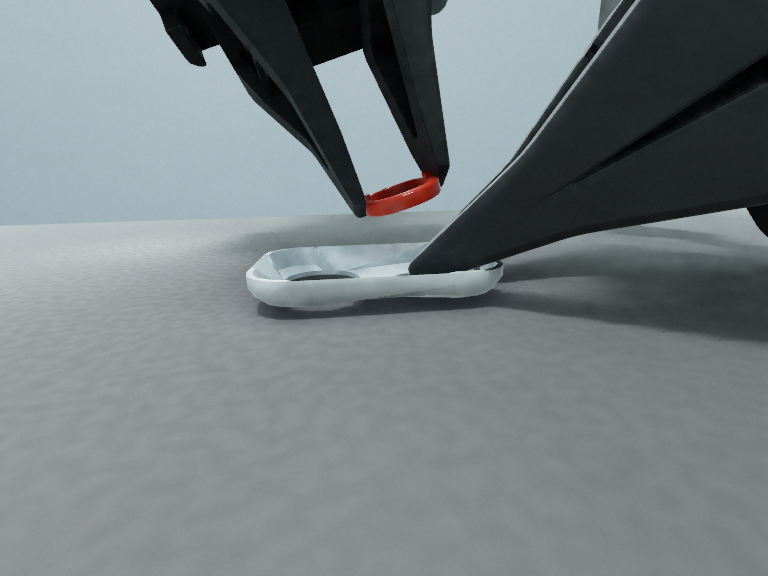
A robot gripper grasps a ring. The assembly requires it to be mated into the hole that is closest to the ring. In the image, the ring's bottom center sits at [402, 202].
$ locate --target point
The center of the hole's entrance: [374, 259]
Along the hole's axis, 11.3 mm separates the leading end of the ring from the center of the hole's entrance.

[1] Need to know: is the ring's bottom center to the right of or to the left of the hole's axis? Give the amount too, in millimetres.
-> Right, 7 mm
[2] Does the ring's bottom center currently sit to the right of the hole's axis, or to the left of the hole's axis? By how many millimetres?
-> Right, 7 mm
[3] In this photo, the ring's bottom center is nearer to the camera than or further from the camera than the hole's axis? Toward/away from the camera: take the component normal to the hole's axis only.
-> Further
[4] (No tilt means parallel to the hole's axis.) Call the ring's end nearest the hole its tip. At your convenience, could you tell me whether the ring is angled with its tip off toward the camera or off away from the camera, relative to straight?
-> Away
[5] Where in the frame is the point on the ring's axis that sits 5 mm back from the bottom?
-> [396, 185]
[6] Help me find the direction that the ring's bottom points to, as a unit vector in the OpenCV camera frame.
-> [0.33, 0.88, 0.34]
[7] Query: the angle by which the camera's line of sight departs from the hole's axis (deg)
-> 78 deg
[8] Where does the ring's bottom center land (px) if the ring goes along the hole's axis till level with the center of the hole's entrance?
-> [402, 241]
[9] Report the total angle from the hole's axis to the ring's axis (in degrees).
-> 19 deg
